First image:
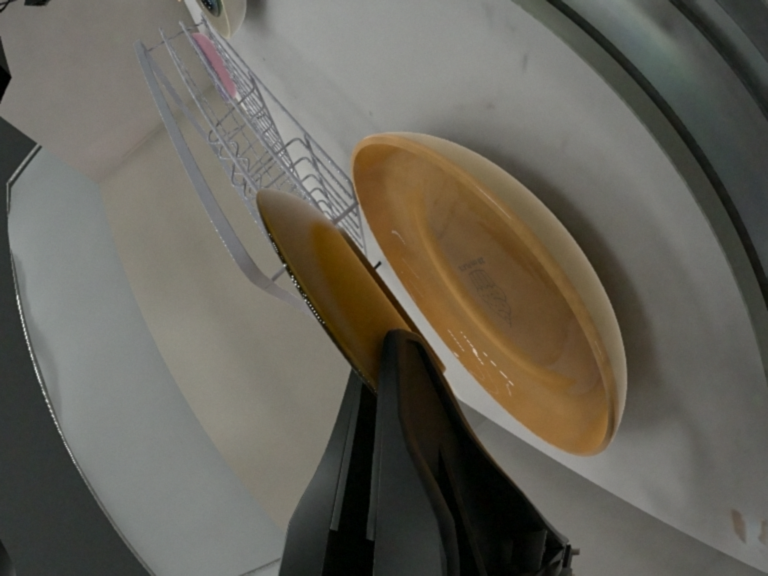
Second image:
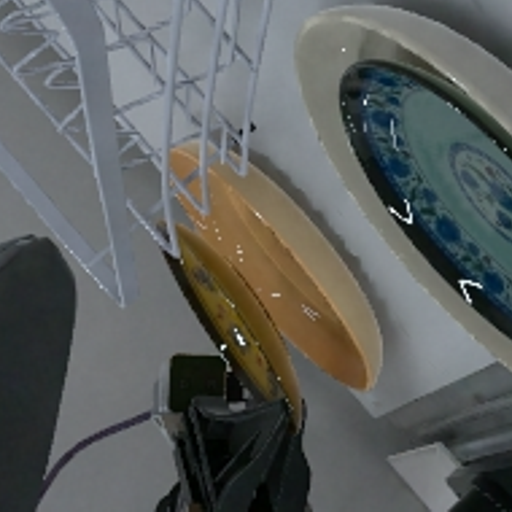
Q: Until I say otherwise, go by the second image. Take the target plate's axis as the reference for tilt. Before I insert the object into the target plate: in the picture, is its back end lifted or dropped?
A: Lifted

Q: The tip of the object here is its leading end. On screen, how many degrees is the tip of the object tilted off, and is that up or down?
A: 7°, down

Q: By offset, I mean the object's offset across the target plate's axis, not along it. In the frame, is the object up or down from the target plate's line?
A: It's down from the line in the frame.

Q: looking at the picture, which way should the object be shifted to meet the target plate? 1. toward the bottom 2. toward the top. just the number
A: 2

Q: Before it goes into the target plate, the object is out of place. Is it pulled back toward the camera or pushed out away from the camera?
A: Pulled back
